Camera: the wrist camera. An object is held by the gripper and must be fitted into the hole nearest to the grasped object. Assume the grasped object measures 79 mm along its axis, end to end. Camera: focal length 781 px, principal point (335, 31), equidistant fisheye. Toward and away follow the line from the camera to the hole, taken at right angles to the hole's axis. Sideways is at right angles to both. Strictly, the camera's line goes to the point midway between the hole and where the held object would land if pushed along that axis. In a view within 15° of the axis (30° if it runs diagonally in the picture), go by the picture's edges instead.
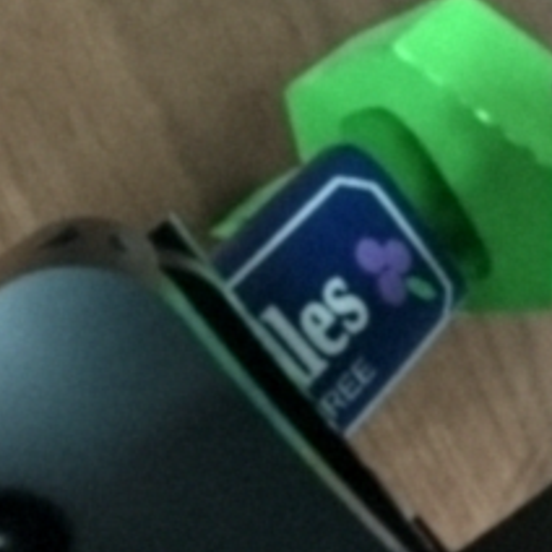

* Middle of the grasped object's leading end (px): (396, 223)
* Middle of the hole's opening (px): (415, 200)
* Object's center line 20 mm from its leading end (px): (329, 294)
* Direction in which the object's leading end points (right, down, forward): [0.64, -0.55, 0.54]
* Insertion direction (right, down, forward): [0.62, -0.46, 0.64]
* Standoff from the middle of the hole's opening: 3 mm
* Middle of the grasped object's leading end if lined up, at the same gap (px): (405, 210)
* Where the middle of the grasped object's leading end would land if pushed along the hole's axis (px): (406, 212)

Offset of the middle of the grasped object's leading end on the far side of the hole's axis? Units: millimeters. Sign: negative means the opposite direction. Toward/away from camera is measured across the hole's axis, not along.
5

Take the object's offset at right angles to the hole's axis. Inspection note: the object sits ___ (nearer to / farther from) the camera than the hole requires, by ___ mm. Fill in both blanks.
Farther from, 5 mm

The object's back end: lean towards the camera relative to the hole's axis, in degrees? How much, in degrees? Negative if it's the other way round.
-8

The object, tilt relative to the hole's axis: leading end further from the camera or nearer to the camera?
Nearer
